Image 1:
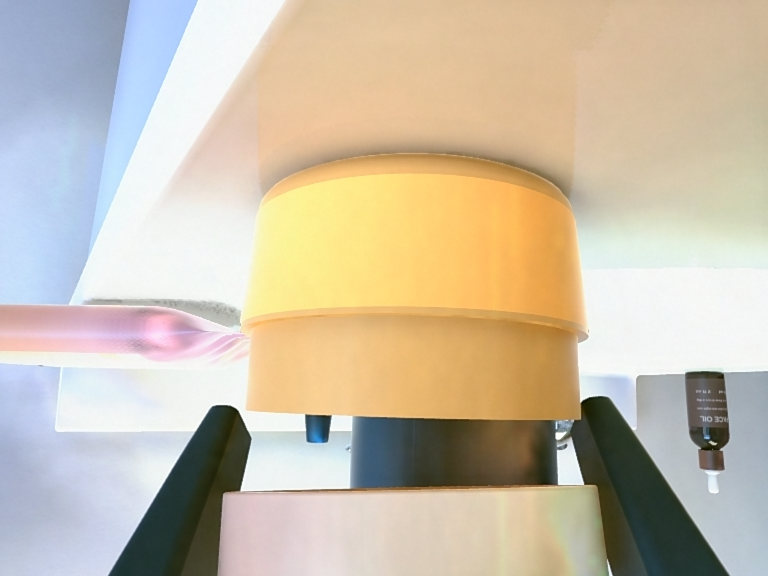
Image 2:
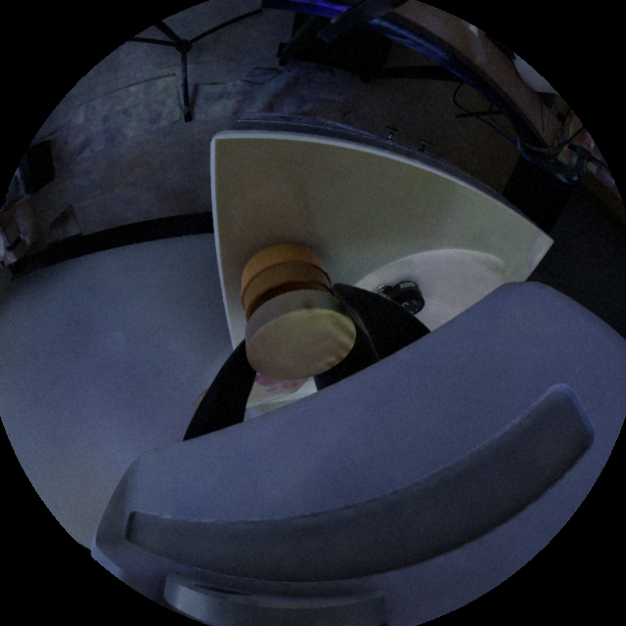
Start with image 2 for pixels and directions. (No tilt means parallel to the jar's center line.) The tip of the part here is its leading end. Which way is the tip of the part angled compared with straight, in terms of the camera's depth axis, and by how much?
Away from the camera, 8°
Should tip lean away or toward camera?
toward
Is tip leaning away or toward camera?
away
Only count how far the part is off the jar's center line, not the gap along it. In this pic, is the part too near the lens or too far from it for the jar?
Too far
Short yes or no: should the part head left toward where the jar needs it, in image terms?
Yes
